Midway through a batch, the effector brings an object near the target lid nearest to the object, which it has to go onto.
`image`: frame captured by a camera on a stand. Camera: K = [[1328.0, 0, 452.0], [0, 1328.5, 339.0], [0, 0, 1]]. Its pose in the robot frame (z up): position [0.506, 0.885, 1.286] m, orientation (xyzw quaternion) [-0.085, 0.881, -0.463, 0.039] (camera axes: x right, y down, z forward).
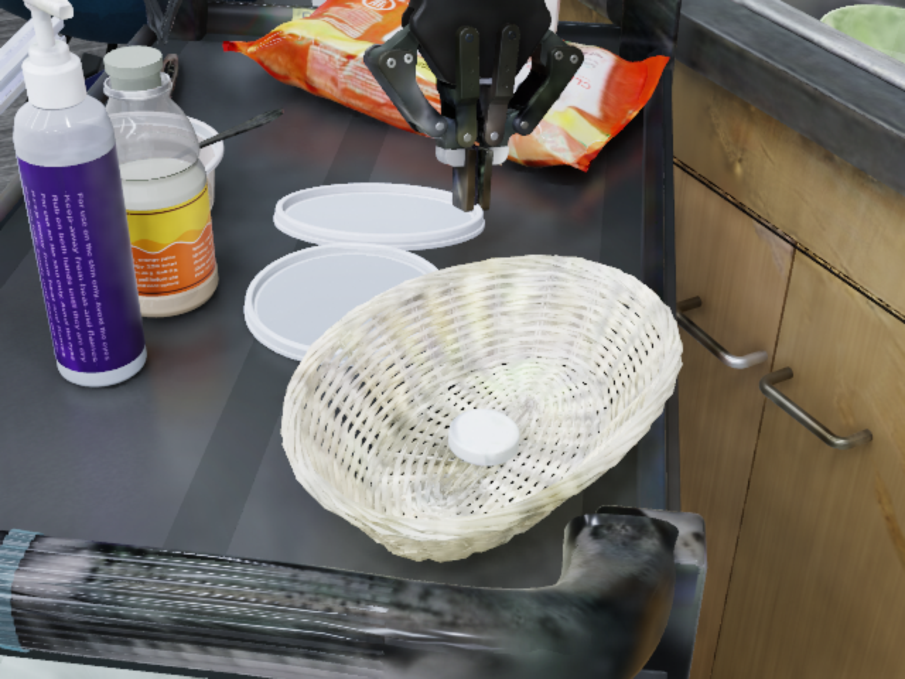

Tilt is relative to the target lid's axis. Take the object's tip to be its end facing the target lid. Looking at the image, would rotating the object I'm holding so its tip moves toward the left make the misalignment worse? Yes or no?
Yes
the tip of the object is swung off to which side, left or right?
left
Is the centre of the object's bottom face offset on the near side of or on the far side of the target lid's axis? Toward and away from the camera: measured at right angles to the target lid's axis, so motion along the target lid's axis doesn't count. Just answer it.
far side
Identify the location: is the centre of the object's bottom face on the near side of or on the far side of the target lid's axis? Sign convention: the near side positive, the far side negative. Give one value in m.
-0.0174
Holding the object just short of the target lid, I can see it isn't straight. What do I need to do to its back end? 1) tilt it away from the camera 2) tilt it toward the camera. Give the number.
2
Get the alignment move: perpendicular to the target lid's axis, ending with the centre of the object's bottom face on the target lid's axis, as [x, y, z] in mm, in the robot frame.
[14.0, 21.8, 0.0]
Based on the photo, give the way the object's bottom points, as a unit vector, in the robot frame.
[-0.02, 0.25, -0.97]
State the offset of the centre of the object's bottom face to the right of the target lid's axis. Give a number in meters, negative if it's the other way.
0.0191
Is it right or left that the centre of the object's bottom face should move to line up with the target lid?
left
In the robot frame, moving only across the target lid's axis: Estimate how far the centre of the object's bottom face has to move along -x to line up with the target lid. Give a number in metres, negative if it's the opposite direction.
-0.0140
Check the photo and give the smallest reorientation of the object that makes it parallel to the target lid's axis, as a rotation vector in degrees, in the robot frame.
[-15, -1, 0]
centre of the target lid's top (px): (348, 293)
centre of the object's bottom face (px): (379, 221)
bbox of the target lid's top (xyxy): [245, 241, 451, 352]
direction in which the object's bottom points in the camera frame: [-0.04, 0.94, 0.34]
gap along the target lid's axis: 0.0374 m
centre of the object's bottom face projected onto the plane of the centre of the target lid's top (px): (380, 276)
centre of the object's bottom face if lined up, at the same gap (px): (346, 237)
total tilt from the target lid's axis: 15°
